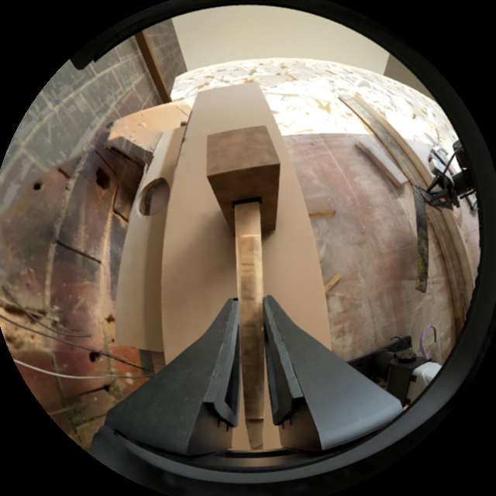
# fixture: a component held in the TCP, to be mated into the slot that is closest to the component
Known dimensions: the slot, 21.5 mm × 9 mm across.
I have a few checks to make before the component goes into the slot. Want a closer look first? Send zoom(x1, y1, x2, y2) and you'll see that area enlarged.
zoom(180, 160, 320, 300)
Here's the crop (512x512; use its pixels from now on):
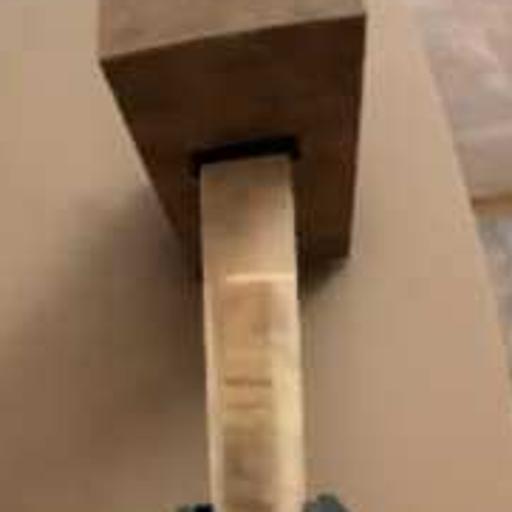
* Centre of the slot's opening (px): (244, 156)
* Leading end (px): (247, 160)
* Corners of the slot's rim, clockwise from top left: (184, 153), (299, 133), (301, 160), (193, 178)
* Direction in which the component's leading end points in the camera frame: [-0.05, -0.94, 0.33]
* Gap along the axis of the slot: 2 mm
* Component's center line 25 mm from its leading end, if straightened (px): (267, 281)
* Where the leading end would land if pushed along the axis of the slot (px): (245, 150)
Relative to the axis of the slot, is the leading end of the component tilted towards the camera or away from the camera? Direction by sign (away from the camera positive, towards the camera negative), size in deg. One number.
0
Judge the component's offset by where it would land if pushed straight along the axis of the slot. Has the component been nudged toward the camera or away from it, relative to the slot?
Toward it
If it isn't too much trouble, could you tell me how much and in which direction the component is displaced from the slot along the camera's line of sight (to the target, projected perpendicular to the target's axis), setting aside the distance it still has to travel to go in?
2 mm toward the camera
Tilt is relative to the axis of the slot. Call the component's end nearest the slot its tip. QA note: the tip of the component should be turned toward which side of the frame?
Left
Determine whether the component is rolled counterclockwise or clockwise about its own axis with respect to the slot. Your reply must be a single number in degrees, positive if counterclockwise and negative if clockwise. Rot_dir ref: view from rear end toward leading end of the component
-3
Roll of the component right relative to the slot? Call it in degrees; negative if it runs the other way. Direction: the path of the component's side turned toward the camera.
3
